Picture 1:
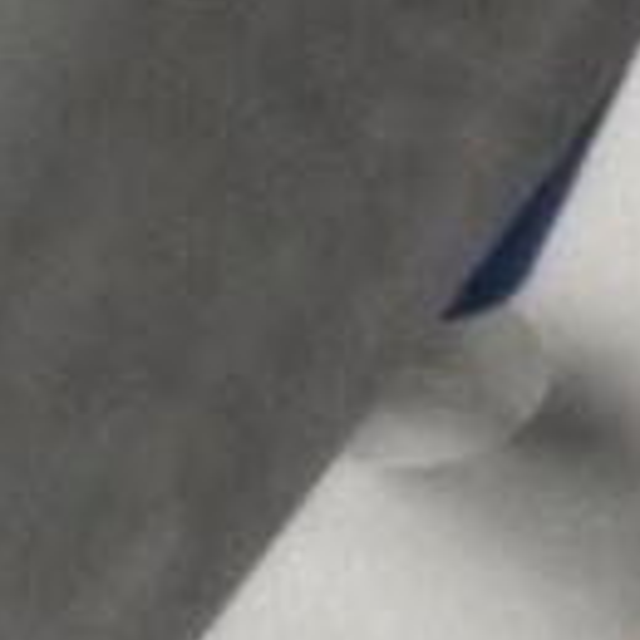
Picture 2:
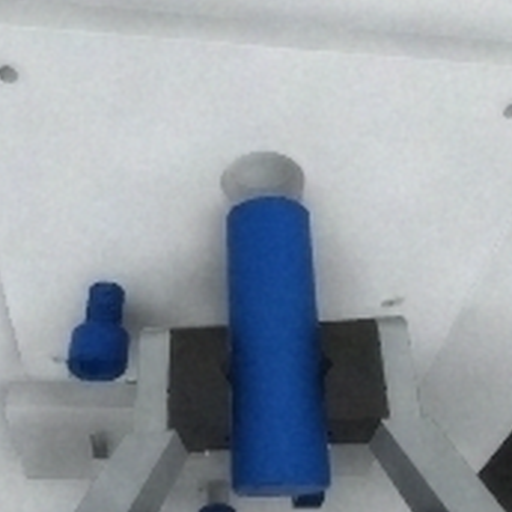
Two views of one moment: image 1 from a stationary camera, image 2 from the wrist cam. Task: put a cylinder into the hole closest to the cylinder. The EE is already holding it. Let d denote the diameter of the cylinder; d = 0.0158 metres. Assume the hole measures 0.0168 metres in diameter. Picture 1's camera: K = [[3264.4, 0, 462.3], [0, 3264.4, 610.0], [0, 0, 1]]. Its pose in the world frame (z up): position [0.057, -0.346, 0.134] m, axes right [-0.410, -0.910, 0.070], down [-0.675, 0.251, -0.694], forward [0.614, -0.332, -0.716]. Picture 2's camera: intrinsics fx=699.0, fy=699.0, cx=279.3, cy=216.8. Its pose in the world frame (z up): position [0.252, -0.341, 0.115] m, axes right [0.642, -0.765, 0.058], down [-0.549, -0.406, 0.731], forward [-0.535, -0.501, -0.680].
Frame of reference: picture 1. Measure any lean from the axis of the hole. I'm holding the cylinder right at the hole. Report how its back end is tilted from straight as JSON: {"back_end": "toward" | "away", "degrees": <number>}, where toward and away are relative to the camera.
{"back_end": "toward", "degrees": 6}
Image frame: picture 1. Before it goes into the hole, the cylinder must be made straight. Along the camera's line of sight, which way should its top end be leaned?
Away from the camera
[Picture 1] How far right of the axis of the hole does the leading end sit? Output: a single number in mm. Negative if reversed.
-0.6
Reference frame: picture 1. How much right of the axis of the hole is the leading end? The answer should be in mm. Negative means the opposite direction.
-0.6
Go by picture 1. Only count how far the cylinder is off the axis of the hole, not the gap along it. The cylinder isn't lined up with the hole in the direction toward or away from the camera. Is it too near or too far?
Too far
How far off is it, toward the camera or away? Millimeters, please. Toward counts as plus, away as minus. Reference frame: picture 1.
-0.8 mm
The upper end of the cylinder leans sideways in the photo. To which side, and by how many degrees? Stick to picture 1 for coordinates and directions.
Right, 14°
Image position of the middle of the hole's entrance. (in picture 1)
[395, 359]
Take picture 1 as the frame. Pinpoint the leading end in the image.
[395, 211]
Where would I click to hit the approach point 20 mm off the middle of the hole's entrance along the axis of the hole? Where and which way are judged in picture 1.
[416, 63]
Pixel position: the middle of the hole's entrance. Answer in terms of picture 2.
[262, 183]
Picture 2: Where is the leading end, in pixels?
[267, 215]
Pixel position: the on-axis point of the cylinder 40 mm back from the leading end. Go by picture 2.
[278, 432]
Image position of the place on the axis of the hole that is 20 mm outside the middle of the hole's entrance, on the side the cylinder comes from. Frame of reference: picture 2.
[267, 261]
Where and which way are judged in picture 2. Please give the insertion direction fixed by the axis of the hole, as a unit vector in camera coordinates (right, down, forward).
[-0.06, -0.73, 0.68]
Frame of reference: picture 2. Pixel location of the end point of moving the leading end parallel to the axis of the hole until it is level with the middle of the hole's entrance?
[265, 180]
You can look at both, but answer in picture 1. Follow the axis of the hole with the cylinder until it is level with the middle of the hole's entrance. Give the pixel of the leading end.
[385, 349]
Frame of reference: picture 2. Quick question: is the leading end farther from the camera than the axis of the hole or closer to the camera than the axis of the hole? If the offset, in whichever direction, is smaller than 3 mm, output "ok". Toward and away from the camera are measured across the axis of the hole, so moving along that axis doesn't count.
ok
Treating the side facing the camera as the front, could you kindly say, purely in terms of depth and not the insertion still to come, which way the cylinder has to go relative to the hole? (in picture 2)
Toward the back
